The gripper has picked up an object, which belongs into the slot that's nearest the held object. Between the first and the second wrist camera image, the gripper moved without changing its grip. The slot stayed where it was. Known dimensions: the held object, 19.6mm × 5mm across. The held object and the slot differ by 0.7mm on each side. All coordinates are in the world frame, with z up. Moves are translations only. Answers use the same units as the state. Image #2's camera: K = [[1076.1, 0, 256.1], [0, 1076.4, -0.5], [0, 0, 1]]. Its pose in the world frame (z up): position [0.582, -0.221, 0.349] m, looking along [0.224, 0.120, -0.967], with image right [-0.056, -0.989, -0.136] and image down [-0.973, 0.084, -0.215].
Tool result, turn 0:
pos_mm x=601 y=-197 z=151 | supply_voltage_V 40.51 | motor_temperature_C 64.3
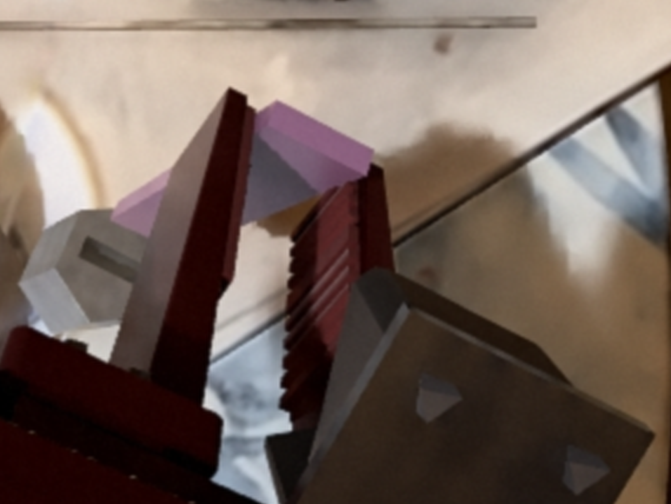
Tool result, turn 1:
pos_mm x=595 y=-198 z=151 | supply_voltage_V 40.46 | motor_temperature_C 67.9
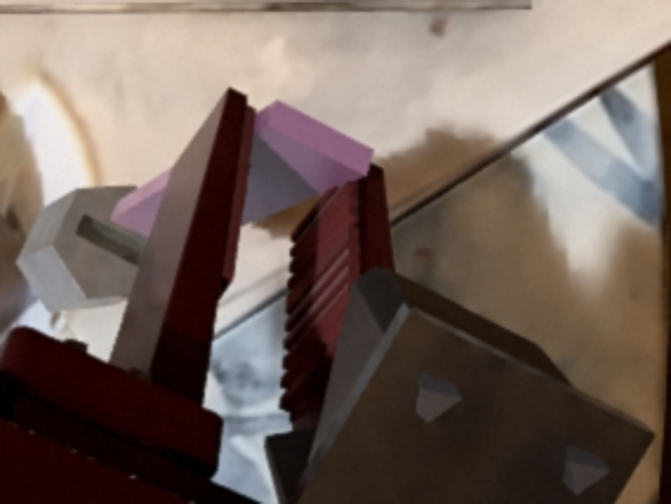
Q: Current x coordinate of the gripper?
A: 595

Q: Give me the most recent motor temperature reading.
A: 67.9 C
